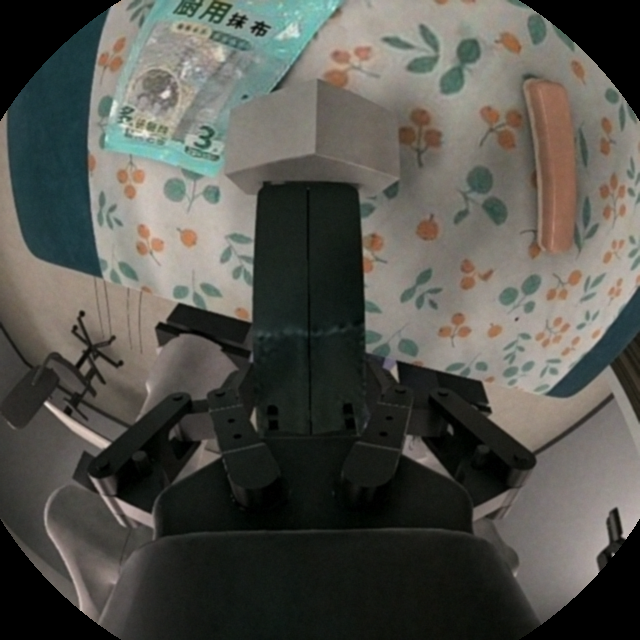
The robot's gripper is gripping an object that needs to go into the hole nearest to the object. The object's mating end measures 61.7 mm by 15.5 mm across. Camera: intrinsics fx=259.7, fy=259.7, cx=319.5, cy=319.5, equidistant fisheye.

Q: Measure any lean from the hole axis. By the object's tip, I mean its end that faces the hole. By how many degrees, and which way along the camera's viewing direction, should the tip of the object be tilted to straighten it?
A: 17.8° toward the camera
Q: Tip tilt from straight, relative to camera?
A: 17.8° away from the camera.
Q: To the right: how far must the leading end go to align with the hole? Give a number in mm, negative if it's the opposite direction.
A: 1.9
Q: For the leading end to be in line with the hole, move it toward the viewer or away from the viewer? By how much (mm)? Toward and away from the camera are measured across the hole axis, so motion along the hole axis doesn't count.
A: Unclear from this view: probably between 3.0 mm toward and 9.0 mm away. I'd look again from closer, or from another side.
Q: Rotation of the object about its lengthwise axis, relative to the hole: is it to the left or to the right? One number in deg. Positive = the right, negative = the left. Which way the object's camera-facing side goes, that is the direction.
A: -0.7
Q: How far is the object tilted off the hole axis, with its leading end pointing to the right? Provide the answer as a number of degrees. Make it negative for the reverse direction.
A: -1.0
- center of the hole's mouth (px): (311, 184)
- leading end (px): (308, 189)
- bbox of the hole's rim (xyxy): [257, 181, 365, 190]
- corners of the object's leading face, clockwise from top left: (262, 184), (353, 185), (350, 196), (266, 196)
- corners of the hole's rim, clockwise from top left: (257, 181), (365, 183), (358, 190), (262, 188)
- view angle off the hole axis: 75.5°
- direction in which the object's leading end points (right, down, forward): [-0.01, -1.00, 0.04]
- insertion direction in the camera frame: [0.02, -0.96, -0.26]
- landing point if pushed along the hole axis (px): (308, 184)
